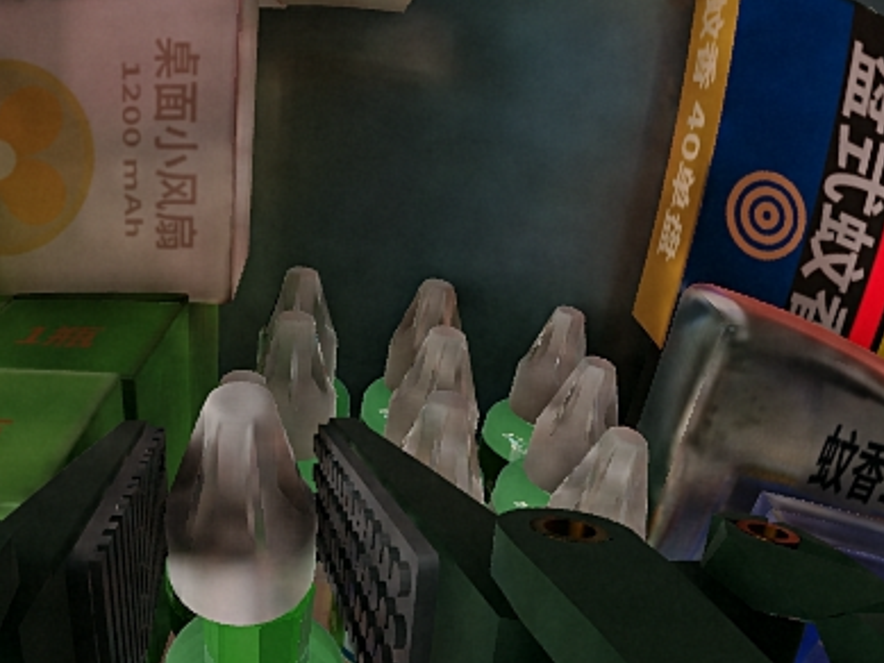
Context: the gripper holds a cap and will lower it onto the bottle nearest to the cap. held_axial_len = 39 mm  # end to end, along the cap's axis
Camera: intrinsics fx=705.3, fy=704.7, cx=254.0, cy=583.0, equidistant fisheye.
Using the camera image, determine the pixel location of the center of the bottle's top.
[259, 585]

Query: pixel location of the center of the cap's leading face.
[241, 565]

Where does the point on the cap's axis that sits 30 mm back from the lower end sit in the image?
[240, 444]

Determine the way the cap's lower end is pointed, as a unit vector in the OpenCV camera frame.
[-0.01, 0.60, 0.80]

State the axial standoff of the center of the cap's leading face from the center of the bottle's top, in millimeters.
5.2 mm

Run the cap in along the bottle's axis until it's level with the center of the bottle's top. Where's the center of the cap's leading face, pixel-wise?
[240, 585]

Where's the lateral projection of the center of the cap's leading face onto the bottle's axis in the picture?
[260, 565]

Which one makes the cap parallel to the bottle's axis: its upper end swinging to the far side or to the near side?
Far side

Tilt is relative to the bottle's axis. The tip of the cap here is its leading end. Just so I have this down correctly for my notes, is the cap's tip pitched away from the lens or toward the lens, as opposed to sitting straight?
Away
